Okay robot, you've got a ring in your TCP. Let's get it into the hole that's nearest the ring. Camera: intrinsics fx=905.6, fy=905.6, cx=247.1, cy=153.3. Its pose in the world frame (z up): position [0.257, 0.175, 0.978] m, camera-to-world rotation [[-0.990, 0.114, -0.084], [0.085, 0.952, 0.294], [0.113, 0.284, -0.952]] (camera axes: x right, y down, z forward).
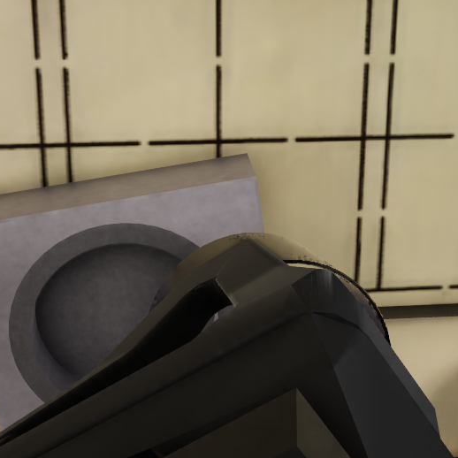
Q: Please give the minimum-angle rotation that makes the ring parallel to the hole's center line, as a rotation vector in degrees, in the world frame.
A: [-7, 11, 0]
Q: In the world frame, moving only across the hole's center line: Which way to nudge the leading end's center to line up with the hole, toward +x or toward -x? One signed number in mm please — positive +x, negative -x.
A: 27.7
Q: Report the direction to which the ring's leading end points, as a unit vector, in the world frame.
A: [0.19, 0.13, -0.97]
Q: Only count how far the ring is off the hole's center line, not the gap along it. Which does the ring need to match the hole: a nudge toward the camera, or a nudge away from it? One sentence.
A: It needs a nudge away from the camera.
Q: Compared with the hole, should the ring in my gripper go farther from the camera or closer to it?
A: It should go farther from the camera.
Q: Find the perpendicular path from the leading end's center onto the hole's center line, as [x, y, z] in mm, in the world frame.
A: [27.7, 14.5, 0.0]
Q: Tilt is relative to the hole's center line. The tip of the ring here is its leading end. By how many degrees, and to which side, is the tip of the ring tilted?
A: 10.7° to the left
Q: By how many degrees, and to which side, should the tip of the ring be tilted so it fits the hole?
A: 10.7° to the right
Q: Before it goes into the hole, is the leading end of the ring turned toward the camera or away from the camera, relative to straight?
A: away
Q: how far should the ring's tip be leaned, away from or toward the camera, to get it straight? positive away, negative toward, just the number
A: -7.7°
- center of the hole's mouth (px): (125, 330)
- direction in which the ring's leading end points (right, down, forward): [-0.29, -0.13, 0.95]
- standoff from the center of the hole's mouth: 37.6 mm
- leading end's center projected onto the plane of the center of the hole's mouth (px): (230, 262)
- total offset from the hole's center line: 31.3 mm
